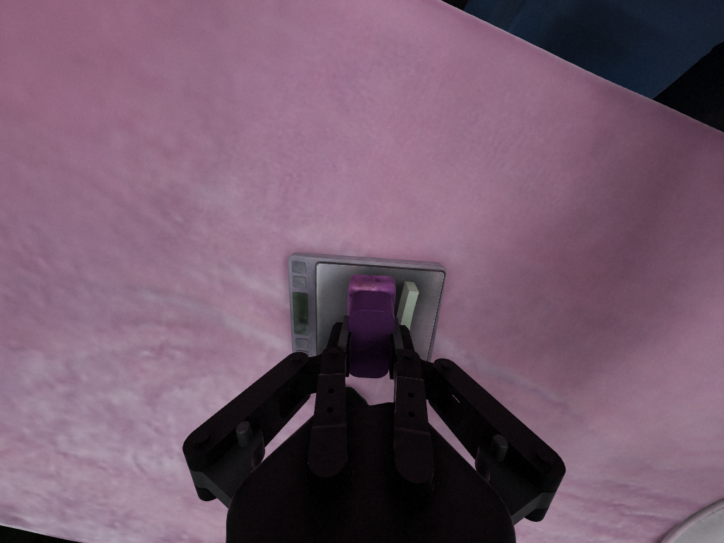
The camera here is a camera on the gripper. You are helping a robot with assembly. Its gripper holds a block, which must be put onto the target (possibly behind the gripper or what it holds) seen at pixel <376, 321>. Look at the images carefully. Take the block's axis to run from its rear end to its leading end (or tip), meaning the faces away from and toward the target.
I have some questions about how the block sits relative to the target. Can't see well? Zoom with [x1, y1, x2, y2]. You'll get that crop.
[190, 130, 490, 430]
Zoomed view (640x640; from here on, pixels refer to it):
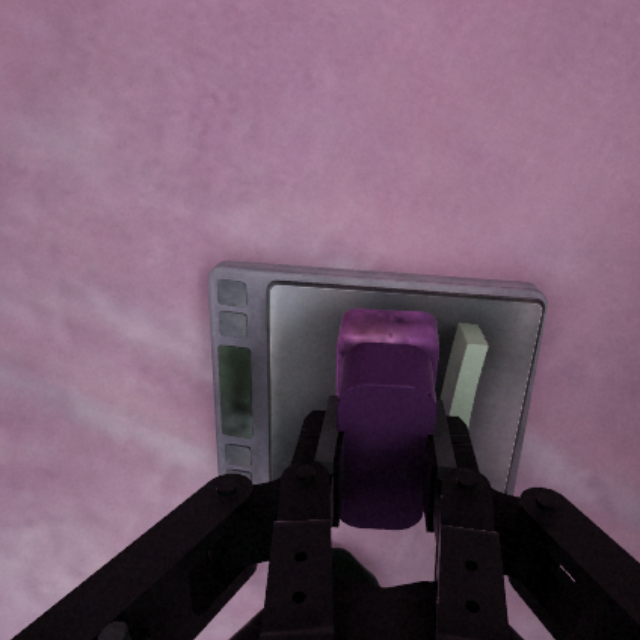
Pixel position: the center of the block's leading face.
(384, 382)
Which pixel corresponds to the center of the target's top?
(396, 409)
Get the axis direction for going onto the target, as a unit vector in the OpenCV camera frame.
[0.01, -0.34, 0.94]
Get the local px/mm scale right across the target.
2.6
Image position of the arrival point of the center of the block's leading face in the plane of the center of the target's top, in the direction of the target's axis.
(384, 372)
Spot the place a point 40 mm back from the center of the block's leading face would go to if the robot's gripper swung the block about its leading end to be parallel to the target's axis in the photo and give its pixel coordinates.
(387, 447)
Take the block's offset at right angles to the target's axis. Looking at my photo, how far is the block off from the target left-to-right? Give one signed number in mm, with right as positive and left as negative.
-3.8 mm
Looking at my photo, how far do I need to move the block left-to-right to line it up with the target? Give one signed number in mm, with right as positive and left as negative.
+3.8 mm
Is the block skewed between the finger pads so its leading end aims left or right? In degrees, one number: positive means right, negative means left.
-1
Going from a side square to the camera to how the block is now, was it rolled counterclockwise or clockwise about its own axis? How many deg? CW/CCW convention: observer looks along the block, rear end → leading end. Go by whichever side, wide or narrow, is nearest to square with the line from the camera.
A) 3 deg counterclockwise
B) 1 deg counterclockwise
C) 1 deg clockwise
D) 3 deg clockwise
D
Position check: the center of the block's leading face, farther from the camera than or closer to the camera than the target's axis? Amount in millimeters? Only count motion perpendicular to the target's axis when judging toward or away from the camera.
Closer, 16.6 mm
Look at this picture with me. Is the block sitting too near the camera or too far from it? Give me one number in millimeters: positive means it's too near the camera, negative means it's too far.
+16.6 mm
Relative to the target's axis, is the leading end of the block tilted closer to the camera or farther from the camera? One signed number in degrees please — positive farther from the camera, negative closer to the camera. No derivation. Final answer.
-9
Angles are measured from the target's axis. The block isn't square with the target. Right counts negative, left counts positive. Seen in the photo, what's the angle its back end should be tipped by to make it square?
-2°
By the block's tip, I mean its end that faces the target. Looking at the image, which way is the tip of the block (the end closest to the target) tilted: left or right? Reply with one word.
right
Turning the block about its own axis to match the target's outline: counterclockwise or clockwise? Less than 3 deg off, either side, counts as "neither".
neither
